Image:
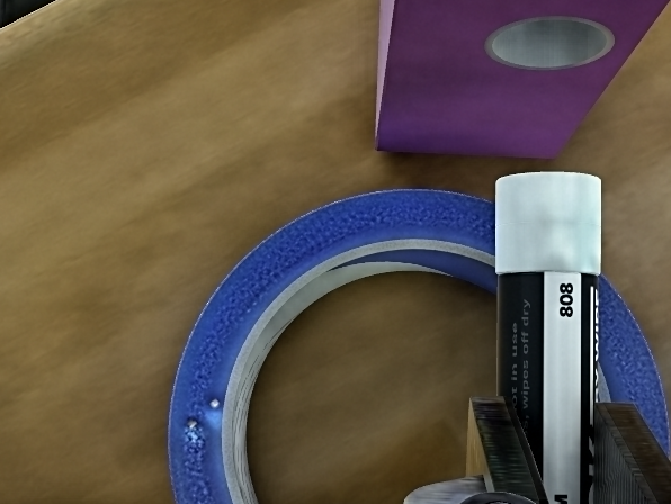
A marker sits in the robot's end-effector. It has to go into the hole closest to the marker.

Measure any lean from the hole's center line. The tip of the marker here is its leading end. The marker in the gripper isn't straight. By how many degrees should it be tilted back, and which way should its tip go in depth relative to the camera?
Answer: 7°, tip away from the camera

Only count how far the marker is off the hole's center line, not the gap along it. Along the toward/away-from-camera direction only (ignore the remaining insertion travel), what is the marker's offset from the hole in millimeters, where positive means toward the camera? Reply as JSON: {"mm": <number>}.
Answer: {"mm": -2}

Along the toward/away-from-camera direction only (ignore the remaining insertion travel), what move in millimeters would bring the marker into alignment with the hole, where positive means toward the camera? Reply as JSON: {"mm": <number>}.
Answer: {"mm": 2}

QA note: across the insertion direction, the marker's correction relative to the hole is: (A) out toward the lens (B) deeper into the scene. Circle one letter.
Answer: A
